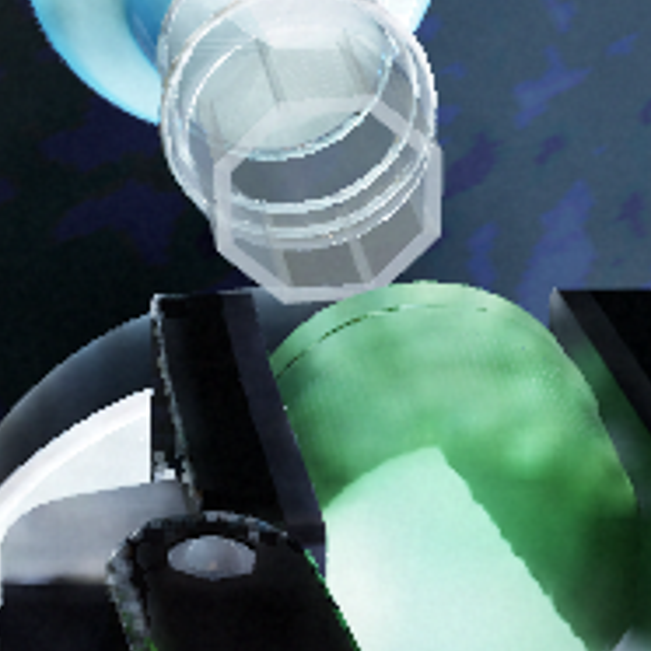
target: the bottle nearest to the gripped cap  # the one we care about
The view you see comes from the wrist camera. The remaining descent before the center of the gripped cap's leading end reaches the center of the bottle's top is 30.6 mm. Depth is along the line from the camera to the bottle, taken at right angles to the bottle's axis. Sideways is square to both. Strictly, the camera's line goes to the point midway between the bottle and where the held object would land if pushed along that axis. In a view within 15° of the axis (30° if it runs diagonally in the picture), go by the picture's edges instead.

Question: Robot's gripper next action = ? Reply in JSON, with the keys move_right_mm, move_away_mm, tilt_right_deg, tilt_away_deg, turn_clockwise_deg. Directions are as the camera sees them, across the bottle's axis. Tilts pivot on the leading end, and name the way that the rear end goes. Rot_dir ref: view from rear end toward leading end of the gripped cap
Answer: {"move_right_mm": 0.0, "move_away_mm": -3.6, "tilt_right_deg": 1, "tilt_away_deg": -1, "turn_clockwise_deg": 0}
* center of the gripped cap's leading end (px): [410, 428]
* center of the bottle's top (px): [328, 201]
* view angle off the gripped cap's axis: 35°
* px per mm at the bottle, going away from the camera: 10.4
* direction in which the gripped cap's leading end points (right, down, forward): [-0.01, -0.40, 0.91]
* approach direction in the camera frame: [-0.02, -0.39, 0.92]
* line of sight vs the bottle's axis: 28°
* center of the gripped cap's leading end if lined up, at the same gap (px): [396, 389]
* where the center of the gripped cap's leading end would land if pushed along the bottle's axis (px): [341, 236]
